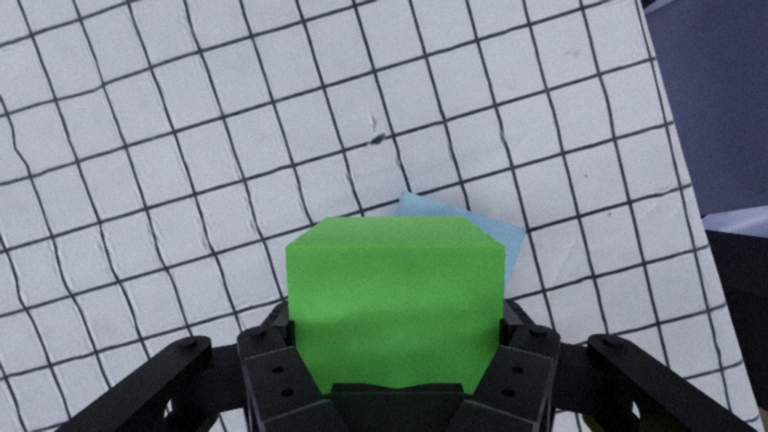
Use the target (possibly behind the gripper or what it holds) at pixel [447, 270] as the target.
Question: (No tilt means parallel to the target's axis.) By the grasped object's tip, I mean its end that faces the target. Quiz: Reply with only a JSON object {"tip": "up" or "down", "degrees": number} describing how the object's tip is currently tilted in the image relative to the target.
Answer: {"tip": "up", "degrees": 3}
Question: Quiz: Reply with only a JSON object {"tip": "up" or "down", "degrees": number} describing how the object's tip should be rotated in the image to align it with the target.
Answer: {"tip": "down", "degrees": 3}
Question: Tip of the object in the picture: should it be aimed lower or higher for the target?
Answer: lower
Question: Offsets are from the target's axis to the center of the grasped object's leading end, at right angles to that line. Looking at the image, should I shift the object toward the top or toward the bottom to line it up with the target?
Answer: Shift it toward the top of the image.
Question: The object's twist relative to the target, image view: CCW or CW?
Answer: CCW
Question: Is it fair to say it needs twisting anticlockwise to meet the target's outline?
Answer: No
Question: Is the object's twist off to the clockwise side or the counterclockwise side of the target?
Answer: counterclockwise
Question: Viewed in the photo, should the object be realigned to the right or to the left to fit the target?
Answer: Right
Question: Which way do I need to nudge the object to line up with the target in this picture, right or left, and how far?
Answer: Right, 29 mm
